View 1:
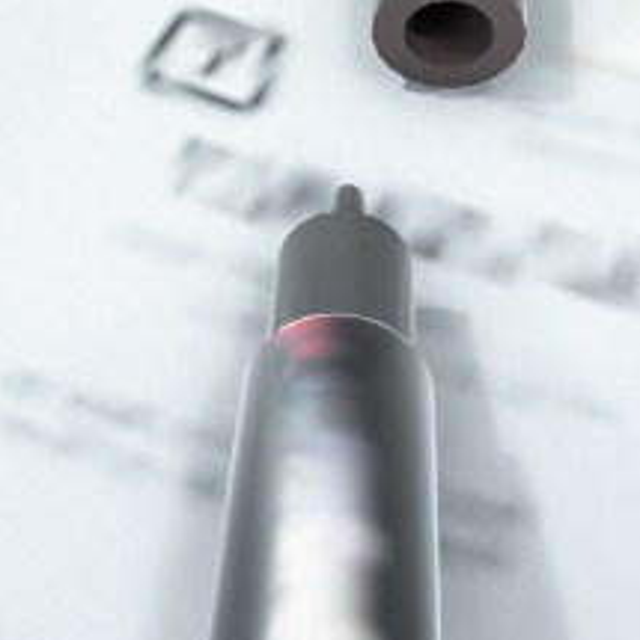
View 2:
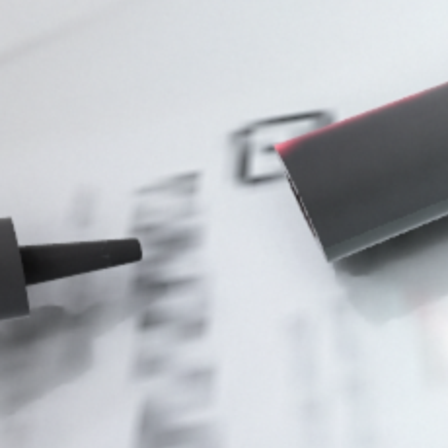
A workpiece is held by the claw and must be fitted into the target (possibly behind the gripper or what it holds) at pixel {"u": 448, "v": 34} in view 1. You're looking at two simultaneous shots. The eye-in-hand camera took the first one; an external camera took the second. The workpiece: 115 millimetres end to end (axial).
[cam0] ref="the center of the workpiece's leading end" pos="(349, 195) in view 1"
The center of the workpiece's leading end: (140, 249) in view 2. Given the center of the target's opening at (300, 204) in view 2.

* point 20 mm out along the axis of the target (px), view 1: (445, 185)
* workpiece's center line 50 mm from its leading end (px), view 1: (326, 575)
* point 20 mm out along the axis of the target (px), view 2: (126, 273)
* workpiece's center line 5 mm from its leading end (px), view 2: (93, 256)
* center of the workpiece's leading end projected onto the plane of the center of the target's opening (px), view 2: (291, 191)
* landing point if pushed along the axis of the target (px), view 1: (360, 57)
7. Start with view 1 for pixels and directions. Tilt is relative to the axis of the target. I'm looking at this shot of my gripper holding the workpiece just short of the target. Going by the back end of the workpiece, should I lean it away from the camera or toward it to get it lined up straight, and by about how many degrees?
Away from the camera, 19°
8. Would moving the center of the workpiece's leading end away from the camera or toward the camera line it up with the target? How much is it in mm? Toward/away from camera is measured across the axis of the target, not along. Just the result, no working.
toward, 4 mm
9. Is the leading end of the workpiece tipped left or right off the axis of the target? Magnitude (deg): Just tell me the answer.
left, 1°
